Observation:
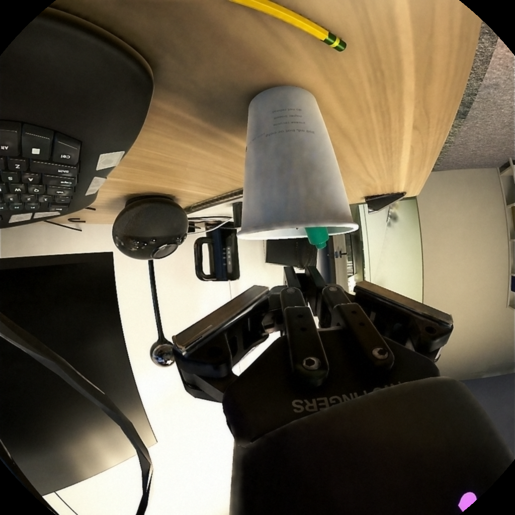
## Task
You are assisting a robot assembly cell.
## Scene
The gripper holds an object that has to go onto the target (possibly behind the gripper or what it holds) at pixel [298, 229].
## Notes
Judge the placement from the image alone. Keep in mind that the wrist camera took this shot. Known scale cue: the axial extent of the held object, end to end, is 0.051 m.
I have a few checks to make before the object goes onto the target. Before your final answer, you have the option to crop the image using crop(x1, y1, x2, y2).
crop(240, 200, 340, 300)
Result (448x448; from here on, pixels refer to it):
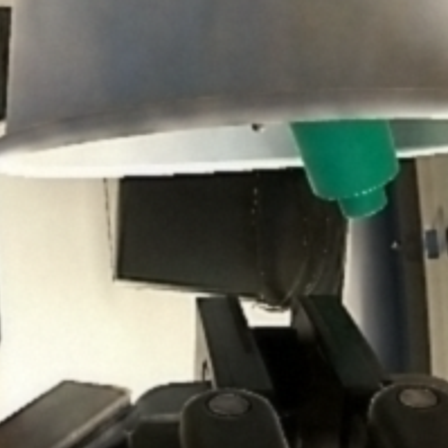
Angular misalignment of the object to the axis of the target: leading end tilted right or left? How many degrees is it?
3.3° right
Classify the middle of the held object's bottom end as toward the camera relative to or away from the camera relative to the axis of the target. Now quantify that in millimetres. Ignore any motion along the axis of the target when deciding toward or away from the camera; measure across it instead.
Hard to tell from this view: probably between 9 mm toward and 8 mm away. I'd look again from closer, or from another side.
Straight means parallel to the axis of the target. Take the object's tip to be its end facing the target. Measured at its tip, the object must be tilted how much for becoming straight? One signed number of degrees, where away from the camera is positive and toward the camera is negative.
-3.6°
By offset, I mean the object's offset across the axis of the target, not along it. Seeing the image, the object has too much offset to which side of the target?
The left
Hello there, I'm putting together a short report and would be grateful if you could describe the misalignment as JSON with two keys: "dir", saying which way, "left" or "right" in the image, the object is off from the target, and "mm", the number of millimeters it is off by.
{"dir": "left", "mm": 2}
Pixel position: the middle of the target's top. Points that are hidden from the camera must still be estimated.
[260, 131]
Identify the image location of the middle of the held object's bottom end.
[264, 327]
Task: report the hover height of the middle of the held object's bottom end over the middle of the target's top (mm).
32
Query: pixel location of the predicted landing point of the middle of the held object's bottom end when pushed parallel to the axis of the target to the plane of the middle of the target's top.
[247, 131]
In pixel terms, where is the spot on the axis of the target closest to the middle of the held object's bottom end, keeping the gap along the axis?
[276, 325]
